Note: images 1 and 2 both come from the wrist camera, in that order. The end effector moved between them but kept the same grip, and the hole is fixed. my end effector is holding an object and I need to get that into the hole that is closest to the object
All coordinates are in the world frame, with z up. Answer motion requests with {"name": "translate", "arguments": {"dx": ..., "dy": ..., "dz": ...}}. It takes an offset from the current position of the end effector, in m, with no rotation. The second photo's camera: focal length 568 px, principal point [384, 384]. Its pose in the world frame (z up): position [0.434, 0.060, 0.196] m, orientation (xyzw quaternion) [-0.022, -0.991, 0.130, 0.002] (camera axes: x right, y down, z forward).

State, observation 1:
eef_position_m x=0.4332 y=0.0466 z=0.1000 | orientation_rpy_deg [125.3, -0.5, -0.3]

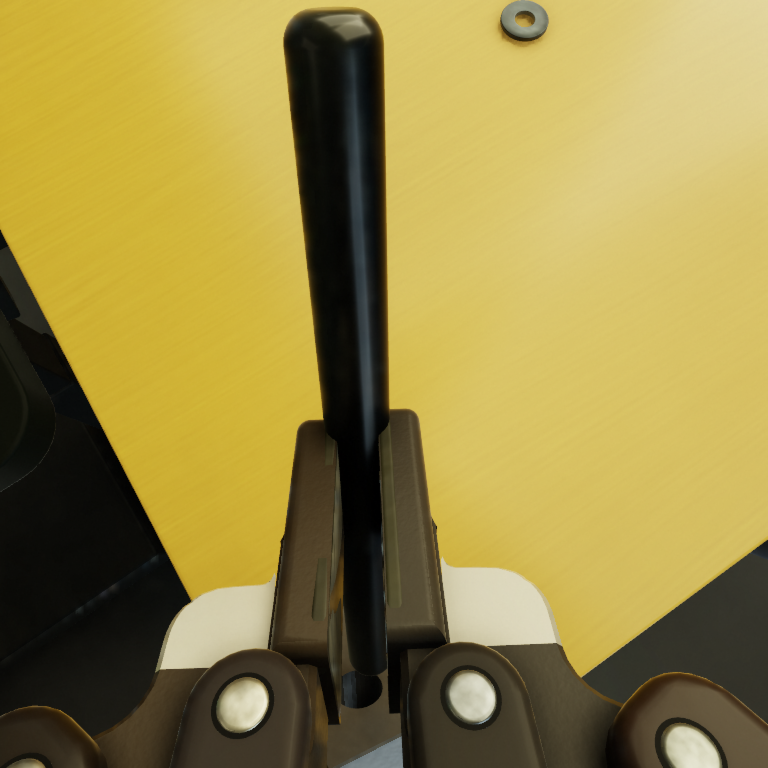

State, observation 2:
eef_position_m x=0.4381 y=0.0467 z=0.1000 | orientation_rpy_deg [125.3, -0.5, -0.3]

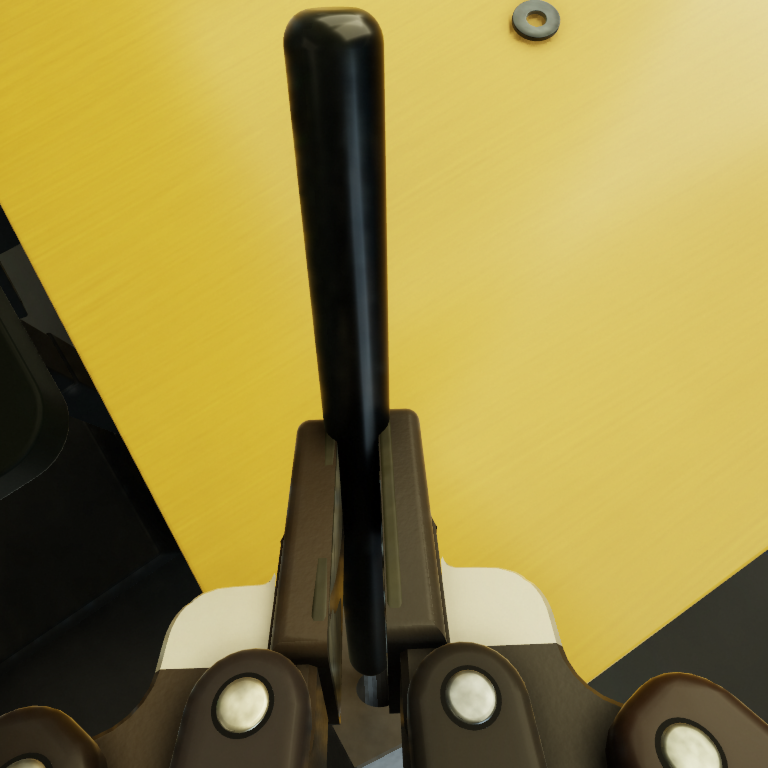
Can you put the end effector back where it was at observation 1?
{"name": "translate", "arguments": {"dx": -0.0049, "dy": -0.0001, "dz": 0.0000}}
